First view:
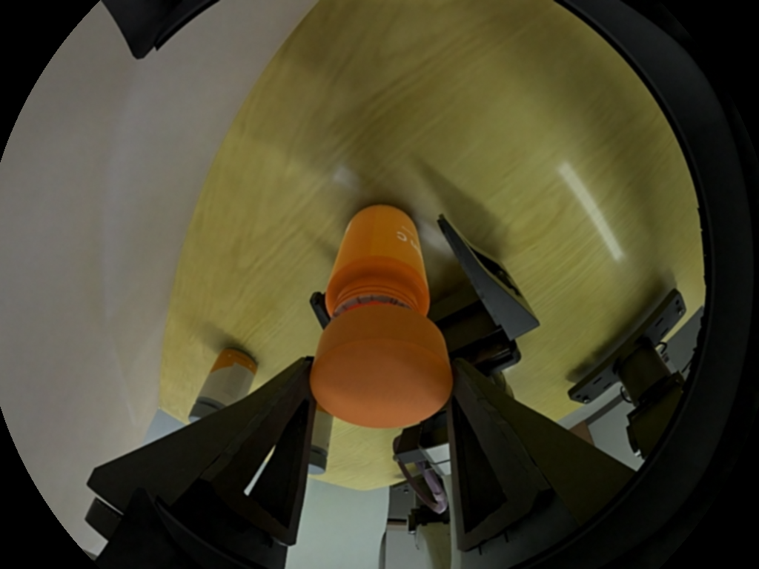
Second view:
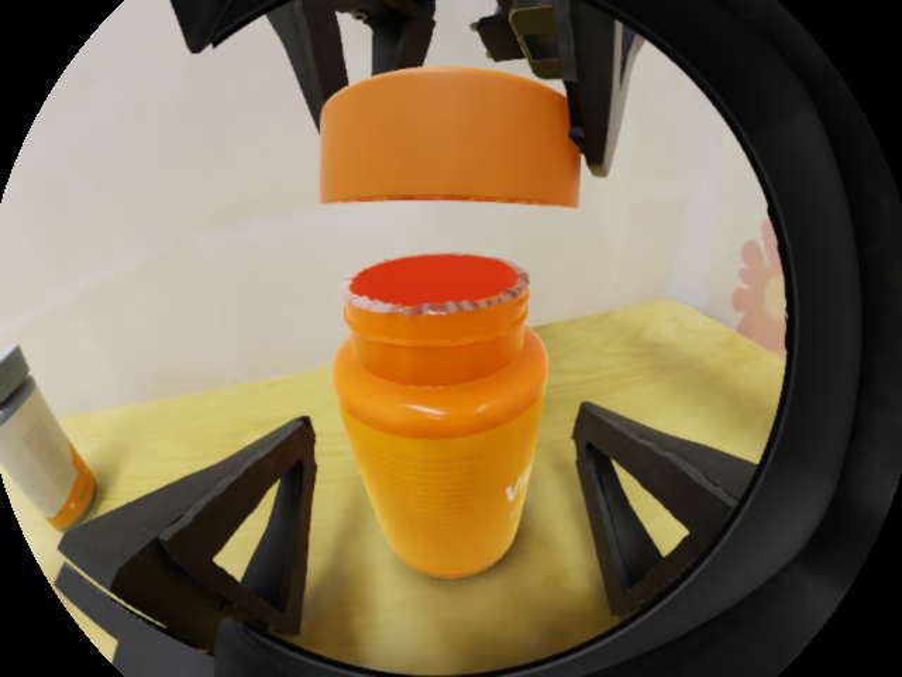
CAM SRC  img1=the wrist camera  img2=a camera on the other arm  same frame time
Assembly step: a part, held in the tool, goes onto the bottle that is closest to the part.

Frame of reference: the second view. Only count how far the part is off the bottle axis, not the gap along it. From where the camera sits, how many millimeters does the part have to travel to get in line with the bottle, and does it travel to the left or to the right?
3.5 mm, to the left
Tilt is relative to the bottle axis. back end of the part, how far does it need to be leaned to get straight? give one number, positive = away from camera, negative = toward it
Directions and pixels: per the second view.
-4.1°
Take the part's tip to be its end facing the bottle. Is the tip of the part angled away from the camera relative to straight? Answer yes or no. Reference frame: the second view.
no
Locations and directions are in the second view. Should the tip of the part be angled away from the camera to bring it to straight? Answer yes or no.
yes
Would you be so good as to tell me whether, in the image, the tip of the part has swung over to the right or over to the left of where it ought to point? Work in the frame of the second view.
It has swung 3.4° over to the left.
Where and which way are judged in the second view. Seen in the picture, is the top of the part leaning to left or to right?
right
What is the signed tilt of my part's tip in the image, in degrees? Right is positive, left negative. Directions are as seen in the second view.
-3.4°
